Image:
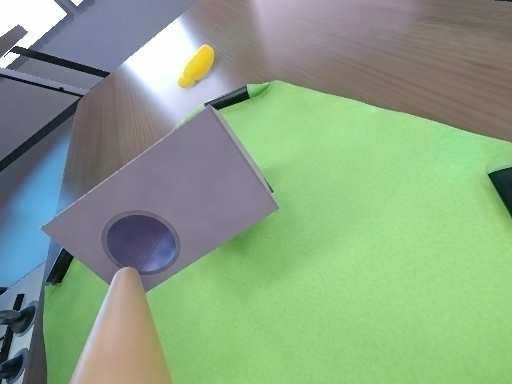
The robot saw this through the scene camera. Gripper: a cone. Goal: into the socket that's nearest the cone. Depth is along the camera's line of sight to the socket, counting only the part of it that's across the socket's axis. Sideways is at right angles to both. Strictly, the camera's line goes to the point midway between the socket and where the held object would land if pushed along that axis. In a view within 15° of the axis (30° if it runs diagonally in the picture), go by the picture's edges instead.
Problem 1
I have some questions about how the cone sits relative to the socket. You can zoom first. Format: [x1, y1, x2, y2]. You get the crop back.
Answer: [0, 94, 290, 384]
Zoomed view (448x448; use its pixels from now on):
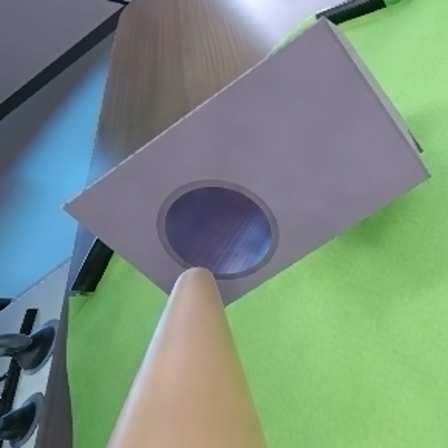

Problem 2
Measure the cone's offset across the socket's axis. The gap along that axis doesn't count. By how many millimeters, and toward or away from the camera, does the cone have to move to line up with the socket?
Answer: 2 mm toward the camera.

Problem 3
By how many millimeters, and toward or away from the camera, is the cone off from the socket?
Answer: 2 mm away from the camera.

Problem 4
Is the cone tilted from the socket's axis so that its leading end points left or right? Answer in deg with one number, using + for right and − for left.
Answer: -25

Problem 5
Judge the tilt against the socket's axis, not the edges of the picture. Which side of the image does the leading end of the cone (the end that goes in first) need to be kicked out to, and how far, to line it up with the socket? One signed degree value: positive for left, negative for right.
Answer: -25°
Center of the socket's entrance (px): [219, 232]
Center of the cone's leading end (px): [195, 271]
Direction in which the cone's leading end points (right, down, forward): [-0.43, -0.51, 0.74]
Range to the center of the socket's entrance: 8.1 cm
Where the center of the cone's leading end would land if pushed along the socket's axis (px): [219, 240]
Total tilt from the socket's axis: 25 degrees
